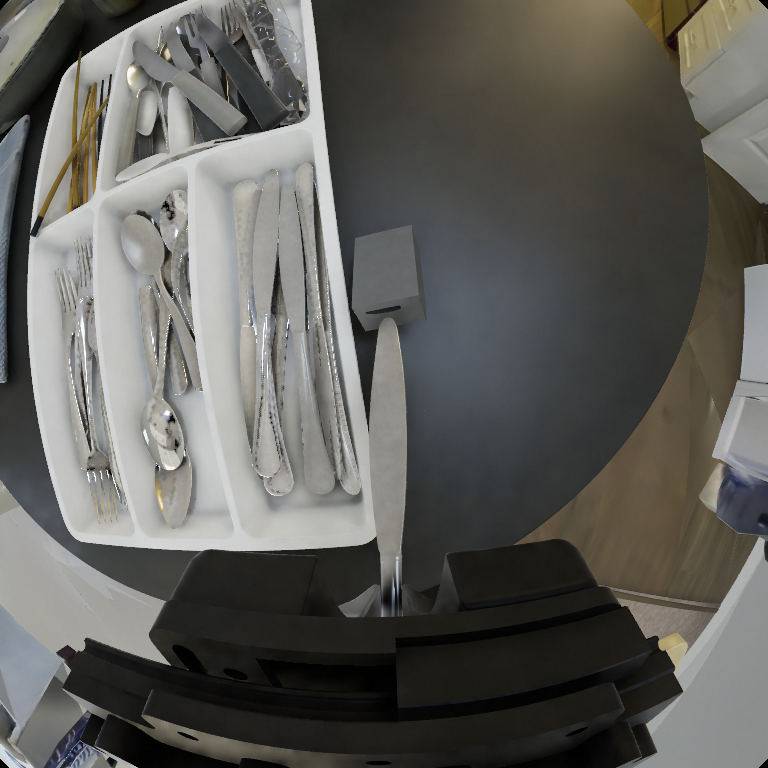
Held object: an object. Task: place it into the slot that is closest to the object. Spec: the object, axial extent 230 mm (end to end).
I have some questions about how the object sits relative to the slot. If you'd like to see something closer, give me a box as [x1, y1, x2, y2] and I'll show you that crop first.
[300, 280, 440, 420]
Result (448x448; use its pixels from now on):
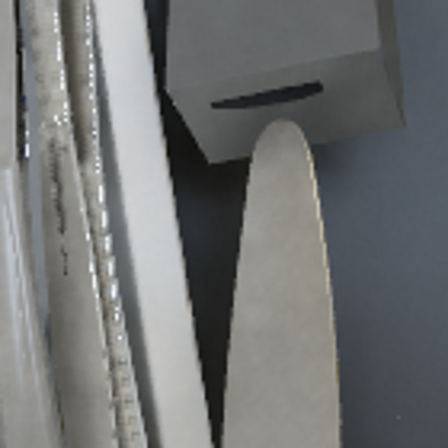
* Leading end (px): (280, 120)
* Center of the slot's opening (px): (267, 98)
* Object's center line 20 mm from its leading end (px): (282, 234)
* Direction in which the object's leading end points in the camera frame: [-0.01, -0.95, 0.32]
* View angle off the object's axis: 61°
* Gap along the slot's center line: 2.3 mm
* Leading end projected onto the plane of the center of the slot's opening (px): (279, 108)
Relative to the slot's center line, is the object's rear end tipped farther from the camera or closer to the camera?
Farther
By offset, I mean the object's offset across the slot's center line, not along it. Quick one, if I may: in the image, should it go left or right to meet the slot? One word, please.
left
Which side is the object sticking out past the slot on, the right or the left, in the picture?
right
